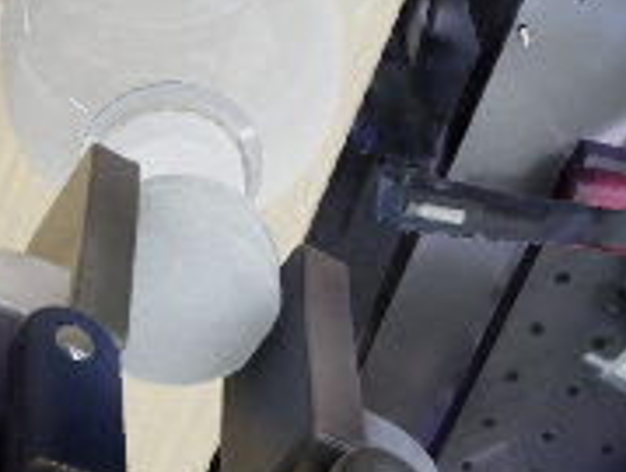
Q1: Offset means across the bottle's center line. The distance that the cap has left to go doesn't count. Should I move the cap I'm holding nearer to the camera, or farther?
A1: I should move it farther.
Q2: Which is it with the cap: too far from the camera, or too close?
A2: Too close to the camera, 2.1 mm.
